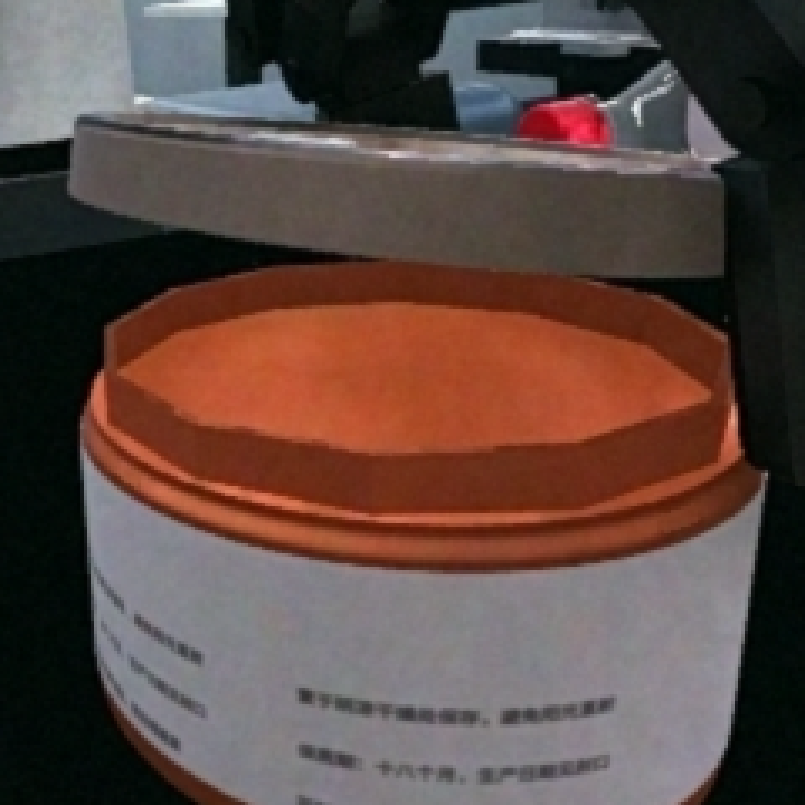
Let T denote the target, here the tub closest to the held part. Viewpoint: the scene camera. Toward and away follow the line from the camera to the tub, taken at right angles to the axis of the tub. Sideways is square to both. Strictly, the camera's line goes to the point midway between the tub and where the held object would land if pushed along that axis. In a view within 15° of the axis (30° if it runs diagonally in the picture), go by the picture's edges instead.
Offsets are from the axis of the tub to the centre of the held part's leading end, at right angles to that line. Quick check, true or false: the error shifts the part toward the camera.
False

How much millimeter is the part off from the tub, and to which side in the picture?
1.4 mm to the left

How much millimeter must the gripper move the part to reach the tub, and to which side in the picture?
1.4 mm to the right

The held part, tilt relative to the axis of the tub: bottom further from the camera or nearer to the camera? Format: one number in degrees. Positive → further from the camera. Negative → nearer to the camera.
-7

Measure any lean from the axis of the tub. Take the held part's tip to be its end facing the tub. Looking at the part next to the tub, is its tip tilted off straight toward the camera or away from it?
Its tip is tilted off toward the camera.

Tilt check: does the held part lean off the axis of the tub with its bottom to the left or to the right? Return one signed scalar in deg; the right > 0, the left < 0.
-8

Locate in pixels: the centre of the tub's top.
(388, 334)

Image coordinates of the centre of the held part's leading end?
(380, 215)

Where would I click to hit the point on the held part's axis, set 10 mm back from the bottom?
(392, 142)

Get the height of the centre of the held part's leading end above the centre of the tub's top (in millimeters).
14.8

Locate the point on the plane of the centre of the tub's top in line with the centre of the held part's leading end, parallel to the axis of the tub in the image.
(378, 318)

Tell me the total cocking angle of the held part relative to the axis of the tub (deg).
10

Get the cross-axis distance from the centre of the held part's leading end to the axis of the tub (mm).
7.4
